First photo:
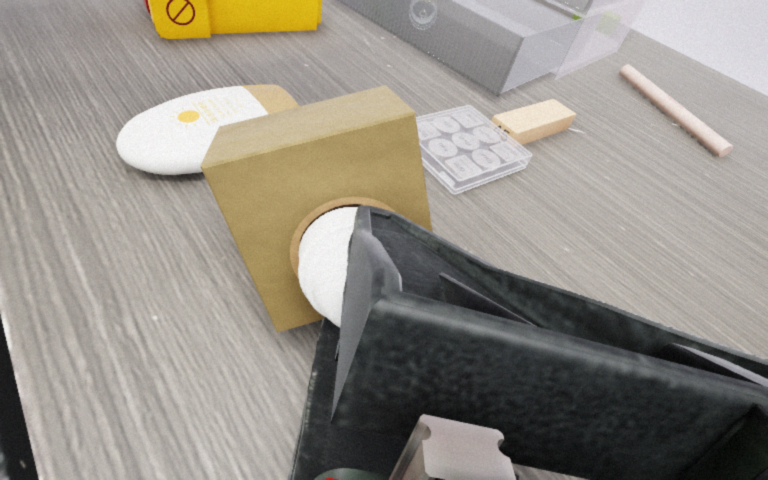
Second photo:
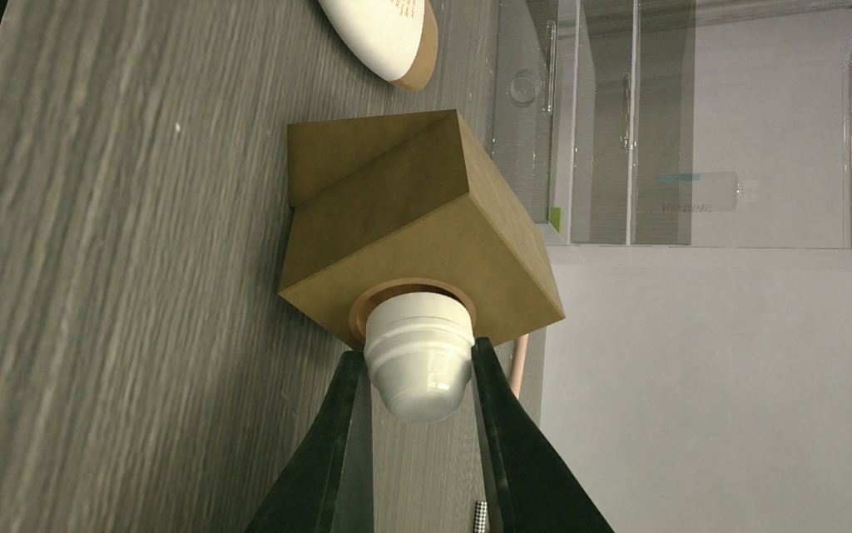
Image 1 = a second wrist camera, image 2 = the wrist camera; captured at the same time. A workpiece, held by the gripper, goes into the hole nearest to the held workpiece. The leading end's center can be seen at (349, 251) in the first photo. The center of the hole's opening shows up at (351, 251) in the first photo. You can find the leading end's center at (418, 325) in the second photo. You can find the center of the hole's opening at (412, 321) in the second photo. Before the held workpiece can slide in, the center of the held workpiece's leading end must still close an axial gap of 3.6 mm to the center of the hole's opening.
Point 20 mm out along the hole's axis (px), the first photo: (360, 285)
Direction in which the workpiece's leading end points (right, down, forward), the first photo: [-0.22, -0.49, 0.84]
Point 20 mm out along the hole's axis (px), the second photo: (414, 372)
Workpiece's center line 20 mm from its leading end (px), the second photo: (421, 379)
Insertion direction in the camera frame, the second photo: [-0.04, -0.71, 0.70]
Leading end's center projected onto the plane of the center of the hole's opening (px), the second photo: (418, 317)
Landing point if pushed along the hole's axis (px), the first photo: (348, 246)
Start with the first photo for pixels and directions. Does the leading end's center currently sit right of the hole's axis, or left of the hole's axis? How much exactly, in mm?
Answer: 1 mm left
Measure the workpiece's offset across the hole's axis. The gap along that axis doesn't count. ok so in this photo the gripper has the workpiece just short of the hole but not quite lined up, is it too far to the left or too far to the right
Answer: too far to the left
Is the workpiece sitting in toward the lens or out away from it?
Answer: in
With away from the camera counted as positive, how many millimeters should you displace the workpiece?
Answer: 3 mm
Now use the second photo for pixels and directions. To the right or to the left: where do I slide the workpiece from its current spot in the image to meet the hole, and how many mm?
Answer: To the left, 2 mm
